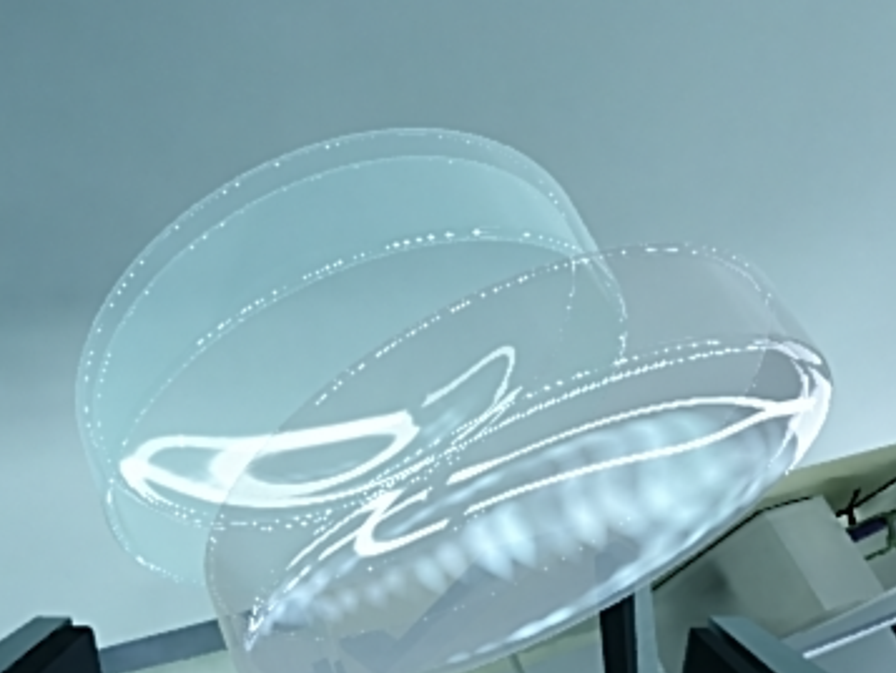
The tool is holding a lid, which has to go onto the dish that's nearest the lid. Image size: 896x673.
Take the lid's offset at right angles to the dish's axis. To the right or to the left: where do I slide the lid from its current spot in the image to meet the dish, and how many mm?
To the left, 15.5 mm
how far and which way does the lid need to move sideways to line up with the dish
15.5 mm left
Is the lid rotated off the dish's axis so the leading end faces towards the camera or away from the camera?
Away
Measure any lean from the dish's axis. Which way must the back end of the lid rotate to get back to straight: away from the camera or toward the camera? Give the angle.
Away from the camera, 2°
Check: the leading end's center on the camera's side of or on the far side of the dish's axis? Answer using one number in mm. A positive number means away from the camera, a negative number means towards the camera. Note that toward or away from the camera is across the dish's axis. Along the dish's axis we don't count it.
4.4
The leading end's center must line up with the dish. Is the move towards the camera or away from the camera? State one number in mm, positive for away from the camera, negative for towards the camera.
-4.4
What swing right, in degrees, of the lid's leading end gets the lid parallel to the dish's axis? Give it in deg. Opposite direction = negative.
1
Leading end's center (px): (486, 501)
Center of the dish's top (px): (377, 465)
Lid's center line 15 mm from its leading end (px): (520, 570)
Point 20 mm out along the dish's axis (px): (417, 558)
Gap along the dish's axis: 13.9 mm
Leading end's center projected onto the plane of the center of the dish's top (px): (457, 439)
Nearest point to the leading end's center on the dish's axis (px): (405, 529)
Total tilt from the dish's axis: 2°
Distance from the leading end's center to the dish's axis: 16.1 mm
